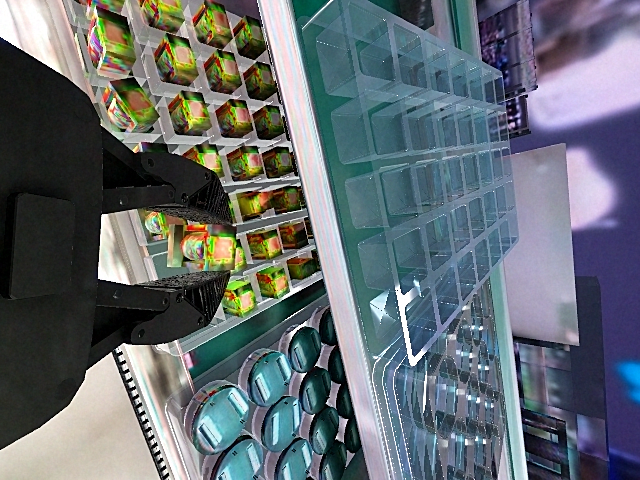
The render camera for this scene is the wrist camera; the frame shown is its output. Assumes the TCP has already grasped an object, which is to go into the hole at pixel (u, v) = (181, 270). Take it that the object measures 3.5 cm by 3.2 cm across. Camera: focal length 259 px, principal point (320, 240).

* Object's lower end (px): (188, 245)
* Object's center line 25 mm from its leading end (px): (203, 246)
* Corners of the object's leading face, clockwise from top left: (168, 228), (206, 231), (205, 261), (167, 261)
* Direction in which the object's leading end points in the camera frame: [-0.80, -0.02, 0.61]
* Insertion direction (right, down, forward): [-0.74, 0.06, 0.67]
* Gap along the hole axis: 36.2 mm
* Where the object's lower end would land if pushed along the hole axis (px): (172, 247)
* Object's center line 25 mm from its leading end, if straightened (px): (201, 244)
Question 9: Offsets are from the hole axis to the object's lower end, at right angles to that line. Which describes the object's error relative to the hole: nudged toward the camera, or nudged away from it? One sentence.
It's nudged toward the camera.
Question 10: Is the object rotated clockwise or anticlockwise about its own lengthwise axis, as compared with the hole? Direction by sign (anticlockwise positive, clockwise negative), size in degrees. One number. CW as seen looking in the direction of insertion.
-16.2
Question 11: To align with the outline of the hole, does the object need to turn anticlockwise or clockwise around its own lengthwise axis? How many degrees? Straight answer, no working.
16.2 degrees anticlockwise
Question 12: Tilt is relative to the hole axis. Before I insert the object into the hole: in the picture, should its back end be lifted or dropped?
Lifted
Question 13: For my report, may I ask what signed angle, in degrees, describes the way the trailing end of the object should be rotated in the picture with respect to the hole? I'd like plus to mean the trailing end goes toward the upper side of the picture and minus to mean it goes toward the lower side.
+4.2°
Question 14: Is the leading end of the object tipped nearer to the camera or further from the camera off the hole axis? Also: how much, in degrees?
4.9 degrees nearer
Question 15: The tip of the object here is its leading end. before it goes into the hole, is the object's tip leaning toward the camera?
yes
